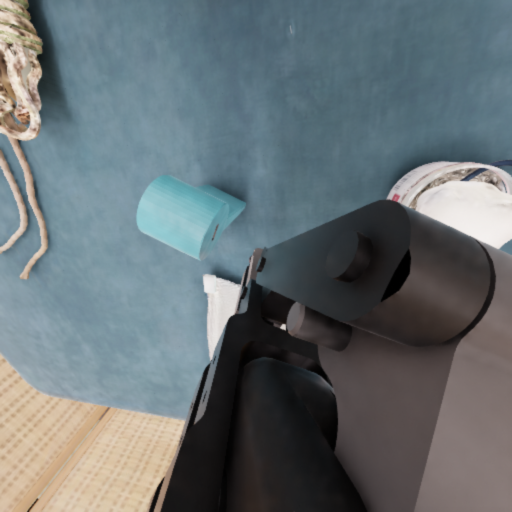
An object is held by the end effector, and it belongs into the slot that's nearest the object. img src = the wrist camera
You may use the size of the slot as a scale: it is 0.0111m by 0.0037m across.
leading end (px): [249, 257]
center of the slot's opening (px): [215, 232]
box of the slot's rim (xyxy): [211, 223, 219, 241]
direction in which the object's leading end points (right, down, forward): [-0.90, -0.43, 0.02]
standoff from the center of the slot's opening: 25 mm
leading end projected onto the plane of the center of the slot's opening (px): [211, 239]

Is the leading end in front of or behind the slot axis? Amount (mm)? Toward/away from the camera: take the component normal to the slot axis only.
Unclear from this view: somewhere between 7 mm in front and 5 mm behind. I'd look again from closer, or from another side.

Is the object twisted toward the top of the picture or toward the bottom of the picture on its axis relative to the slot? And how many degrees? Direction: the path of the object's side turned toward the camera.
Hard to tell from this view: probably between 21 deg up and 12 deg down. I'd look again from closer, or from another side.

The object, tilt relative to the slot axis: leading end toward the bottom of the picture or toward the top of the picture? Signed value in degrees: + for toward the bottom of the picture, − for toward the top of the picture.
1
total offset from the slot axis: 4 mm
